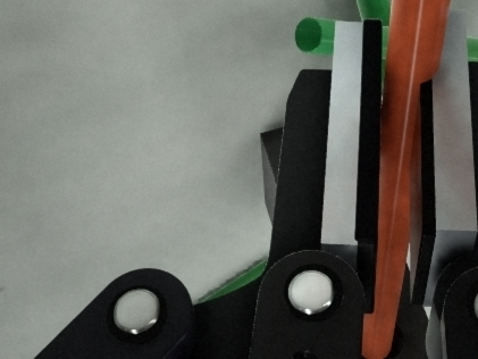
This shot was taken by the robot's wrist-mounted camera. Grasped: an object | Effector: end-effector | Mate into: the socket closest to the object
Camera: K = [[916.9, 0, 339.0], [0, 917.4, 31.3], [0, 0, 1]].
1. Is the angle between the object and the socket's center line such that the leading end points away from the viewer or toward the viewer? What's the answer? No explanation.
toward
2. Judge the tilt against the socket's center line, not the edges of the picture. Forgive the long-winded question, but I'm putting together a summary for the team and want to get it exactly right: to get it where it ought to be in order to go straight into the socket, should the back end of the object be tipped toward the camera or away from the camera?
Toward
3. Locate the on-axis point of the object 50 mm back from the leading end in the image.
(388, 233)
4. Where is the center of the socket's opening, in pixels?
(385, 339)
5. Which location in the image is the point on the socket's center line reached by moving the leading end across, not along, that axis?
(385, 338)
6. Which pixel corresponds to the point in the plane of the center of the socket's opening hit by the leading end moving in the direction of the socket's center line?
(374, 344)
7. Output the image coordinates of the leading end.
(374, 343)
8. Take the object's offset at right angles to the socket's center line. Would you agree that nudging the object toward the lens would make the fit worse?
Yes
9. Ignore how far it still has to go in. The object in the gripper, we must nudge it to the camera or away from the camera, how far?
Away from the camera, 1.7 mm.
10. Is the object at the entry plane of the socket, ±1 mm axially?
yes
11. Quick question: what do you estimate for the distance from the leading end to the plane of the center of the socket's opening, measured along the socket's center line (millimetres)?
0.8 mm
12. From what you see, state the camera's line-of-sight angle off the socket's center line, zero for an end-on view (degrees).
17 degrees
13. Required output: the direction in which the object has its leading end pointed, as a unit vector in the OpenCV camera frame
[-0.02, 0.65, 0.76]
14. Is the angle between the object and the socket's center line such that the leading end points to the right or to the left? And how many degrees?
right, 2 degrees
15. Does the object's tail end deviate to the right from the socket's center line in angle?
no
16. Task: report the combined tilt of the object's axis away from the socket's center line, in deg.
6 degrees
